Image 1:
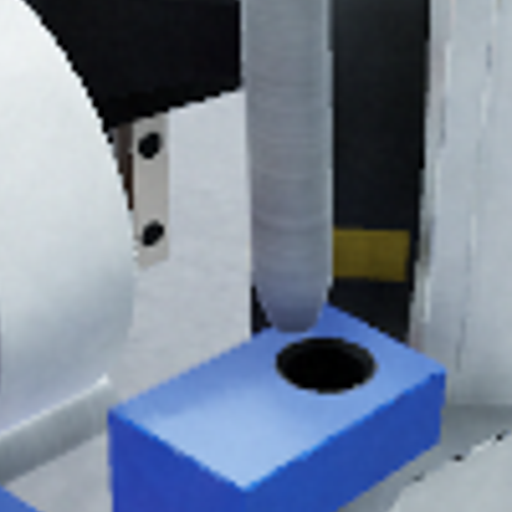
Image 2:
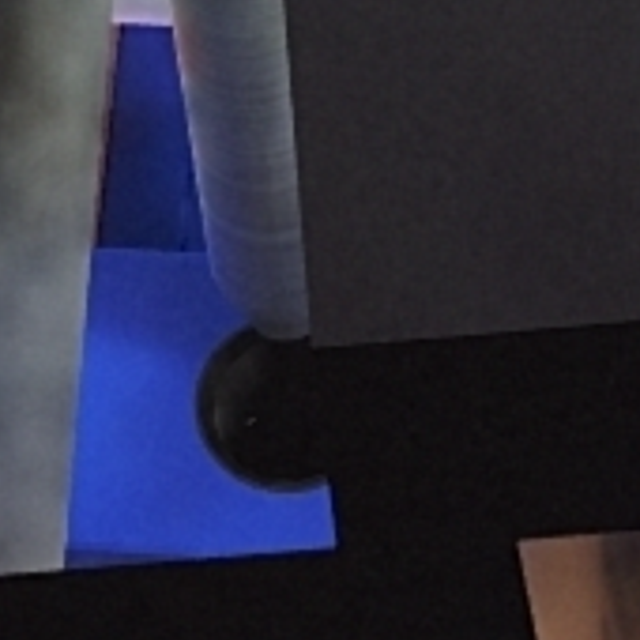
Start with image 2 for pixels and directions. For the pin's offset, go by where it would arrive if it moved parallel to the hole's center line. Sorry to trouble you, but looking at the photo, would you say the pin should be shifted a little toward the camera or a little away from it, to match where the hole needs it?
toward
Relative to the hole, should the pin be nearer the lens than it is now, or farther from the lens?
Nearer
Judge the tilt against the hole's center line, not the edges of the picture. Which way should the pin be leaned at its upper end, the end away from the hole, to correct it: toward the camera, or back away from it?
Toward the camera
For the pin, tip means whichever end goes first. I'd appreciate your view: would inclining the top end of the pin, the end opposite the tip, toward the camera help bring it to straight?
Yes
